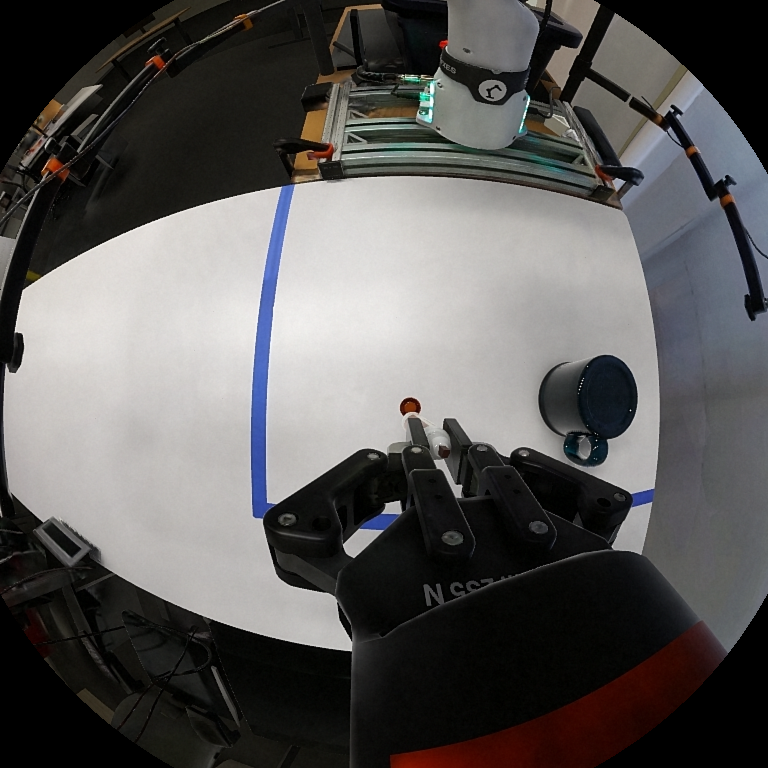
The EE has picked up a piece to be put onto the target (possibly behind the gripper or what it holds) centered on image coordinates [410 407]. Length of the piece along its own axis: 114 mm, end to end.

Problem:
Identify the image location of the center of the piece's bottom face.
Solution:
[412, 422]
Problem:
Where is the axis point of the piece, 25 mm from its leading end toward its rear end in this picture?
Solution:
[416, 426]
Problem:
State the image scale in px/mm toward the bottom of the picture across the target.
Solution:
1.2
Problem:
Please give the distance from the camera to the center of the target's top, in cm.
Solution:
25.2 cm
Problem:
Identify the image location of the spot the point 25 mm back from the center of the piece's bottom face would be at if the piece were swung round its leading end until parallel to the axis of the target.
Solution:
[413, 424]
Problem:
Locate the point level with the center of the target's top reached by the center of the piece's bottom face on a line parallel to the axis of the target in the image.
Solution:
[412, 422]
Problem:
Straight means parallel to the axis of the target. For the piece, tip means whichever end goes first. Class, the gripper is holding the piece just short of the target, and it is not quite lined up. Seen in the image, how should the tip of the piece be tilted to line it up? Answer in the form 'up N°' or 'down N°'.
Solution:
down 5°
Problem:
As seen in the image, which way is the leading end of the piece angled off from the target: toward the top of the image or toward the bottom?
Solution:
top
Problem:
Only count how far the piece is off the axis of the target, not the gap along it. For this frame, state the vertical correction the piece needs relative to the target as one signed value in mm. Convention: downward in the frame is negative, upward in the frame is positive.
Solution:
+11.9 mm
